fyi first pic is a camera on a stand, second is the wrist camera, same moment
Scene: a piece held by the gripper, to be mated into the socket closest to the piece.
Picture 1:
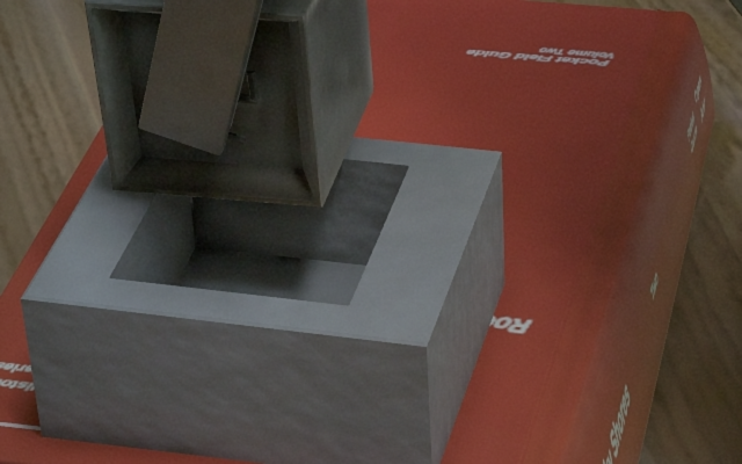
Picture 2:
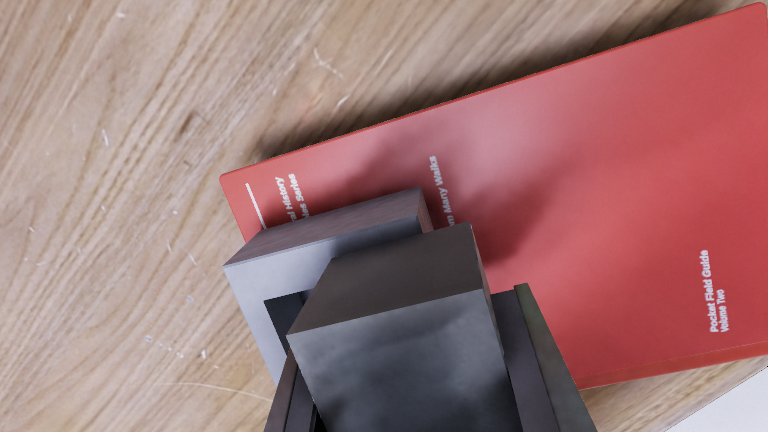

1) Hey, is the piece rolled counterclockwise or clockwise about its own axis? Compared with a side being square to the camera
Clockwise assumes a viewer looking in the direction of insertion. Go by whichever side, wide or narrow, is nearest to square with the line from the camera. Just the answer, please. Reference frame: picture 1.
Clockwise
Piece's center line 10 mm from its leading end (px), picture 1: (242, 105)
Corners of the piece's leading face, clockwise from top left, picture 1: (176, 75), (374, 89), (322, 207), (112, 190)
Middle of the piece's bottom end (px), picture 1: (246, 138)

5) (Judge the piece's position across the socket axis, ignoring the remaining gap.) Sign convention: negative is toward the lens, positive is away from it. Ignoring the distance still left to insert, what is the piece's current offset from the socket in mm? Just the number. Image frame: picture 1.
34.5

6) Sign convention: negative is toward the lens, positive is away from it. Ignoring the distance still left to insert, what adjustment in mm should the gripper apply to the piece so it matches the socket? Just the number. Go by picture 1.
-34.5
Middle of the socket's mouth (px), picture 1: (263, 220)
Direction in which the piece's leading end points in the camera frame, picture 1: [0.07, 0.82, 0.58]
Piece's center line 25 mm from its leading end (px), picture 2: (416, 339)
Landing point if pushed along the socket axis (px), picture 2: (419, 301)
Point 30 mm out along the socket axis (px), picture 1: (254, 116)
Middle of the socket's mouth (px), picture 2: (354, 346)

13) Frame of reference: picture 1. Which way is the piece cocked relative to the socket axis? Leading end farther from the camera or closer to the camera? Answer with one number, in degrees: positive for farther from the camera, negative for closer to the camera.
0
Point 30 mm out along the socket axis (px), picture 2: (340, 397)
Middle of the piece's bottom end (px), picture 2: (419, 303)
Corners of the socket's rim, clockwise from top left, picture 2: (262, 300), (402, 266), (443, 391), (312, 416)
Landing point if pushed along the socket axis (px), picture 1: (246, 144)
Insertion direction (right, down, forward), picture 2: [0.11, -0.31, 0.94]

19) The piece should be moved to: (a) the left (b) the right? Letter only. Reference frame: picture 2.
a

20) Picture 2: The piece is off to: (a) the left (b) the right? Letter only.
b

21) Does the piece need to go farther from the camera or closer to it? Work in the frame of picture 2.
Farther from the camera, by 26.5 mm.
